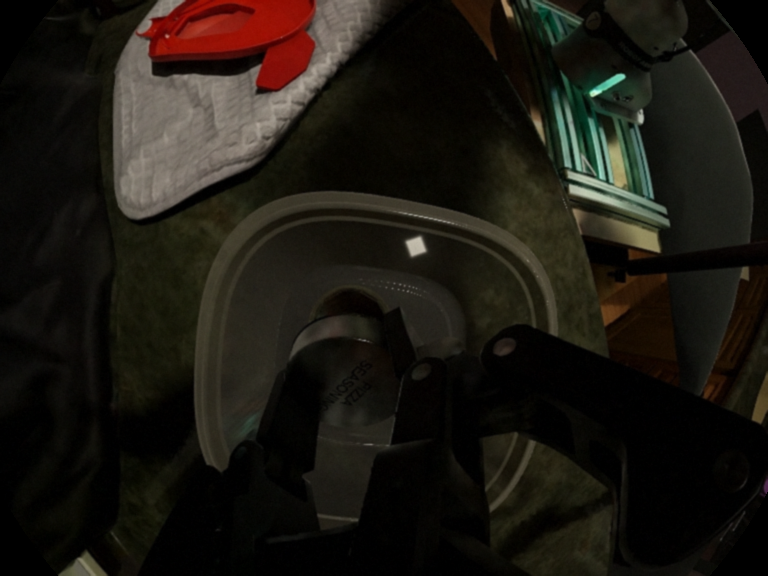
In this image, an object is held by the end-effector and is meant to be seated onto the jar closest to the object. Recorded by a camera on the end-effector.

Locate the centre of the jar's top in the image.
(351,331)
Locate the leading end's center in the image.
(349,362)
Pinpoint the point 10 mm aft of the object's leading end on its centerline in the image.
(348,380)
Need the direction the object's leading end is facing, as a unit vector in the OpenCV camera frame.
[-0.06, -0.43, 0.90]
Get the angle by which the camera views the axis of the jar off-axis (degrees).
7
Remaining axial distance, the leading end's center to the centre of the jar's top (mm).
Unclear when looking along the axis: roughly 8 to 22 mm. A look from the side would settle it.
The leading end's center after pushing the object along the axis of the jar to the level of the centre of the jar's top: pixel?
(348,354)
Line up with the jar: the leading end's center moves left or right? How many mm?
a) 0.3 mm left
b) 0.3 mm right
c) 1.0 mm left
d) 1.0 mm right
d
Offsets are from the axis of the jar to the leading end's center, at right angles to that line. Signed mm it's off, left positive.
1.0 mm
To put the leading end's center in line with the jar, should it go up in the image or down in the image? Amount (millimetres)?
9.9 mm up
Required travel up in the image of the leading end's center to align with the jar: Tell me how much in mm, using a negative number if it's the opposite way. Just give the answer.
9.9
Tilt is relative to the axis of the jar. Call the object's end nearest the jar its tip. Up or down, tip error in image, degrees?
Up 27°
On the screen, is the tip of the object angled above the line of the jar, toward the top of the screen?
Yes
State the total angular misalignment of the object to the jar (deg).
27
